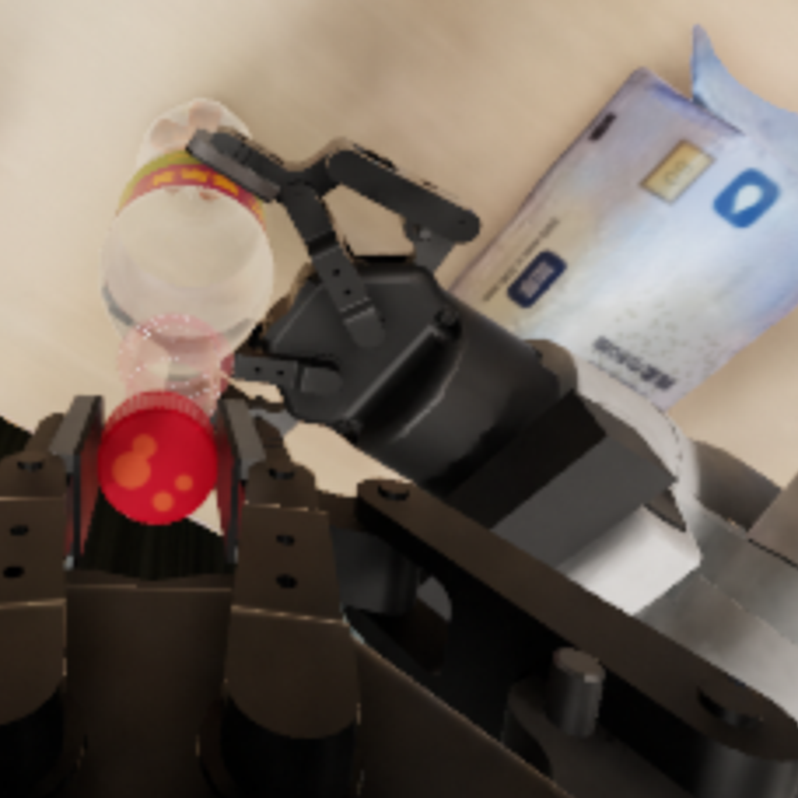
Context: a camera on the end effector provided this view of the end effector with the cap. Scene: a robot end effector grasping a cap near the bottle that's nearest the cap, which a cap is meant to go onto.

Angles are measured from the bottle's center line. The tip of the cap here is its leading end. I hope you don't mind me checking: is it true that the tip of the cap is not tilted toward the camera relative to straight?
Yes
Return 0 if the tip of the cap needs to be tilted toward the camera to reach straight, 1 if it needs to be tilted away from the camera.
0
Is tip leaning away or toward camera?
away
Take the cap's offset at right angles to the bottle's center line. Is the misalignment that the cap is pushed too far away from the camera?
Yes
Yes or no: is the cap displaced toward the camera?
No
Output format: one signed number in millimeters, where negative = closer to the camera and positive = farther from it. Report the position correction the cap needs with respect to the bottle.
-9
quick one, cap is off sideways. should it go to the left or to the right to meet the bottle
to the right
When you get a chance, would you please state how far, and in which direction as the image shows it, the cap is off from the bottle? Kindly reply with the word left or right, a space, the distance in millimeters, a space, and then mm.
left 2 mm
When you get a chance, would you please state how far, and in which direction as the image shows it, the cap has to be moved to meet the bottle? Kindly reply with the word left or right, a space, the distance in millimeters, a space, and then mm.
right 2 mm
